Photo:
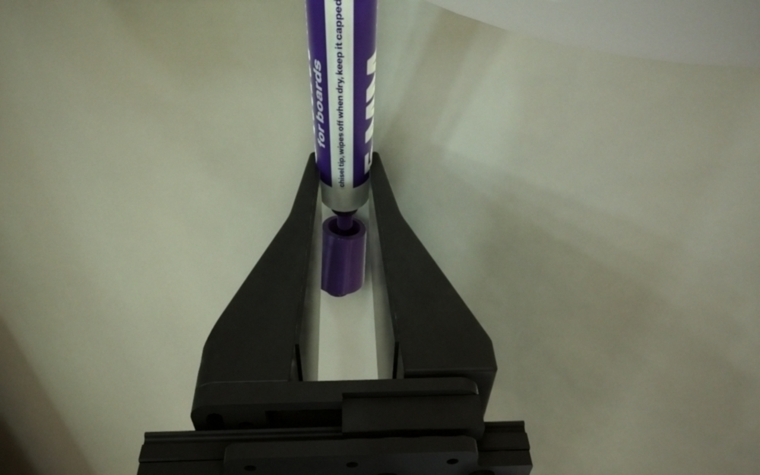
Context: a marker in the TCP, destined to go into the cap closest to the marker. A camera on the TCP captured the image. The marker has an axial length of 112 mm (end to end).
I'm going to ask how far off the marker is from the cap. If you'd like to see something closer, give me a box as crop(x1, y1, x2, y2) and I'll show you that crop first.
crop(290, 140, 430, 280)
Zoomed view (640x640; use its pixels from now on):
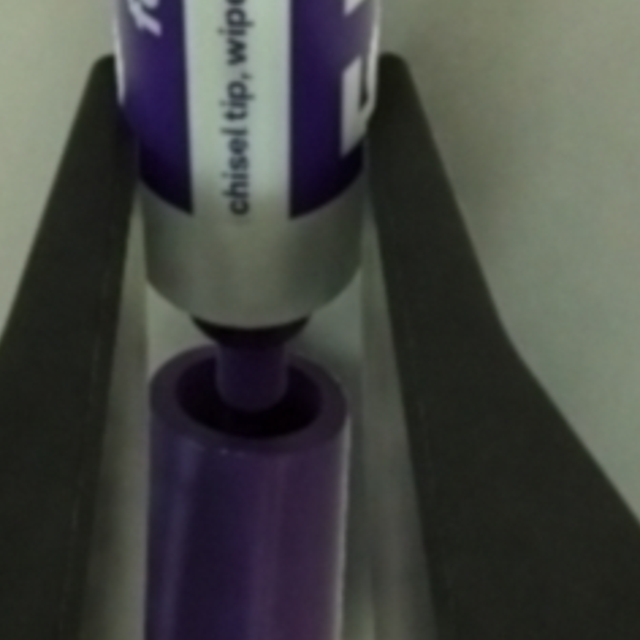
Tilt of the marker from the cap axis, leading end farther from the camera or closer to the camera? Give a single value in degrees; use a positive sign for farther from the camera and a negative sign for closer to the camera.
20
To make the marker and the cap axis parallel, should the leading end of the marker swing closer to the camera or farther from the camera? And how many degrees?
closer, 20°
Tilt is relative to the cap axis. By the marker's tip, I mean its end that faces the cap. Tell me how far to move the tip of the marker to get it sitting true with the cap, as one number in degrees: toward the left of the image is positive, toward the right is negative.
4°
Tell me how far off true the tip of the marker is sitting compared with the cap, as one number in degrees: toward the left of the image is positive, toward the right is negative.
-4°
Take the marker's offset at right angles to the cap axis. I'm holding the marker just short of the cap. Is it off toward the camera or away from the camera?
It's off toward the camera.
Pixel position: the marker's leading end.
[252, 399]
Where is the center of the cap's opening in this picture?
[248, 395]
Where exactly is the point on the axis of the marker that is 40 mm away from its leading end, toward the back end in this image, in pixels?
[246, 25]
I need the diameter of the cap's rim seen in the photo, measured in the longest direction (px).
149 px
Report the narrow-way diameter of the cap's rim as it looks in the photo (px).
83 px
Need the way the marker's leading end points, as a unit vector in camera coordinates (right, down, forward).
[-0.04, 0.58, 0.82]
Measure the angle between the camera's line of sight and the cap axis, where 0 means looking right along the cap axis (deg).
56°
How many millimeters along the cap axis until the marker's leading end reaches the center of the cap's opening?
1.2 mm
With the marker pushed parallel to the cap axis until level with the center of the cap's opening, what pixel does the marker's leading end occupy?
[250, 413]
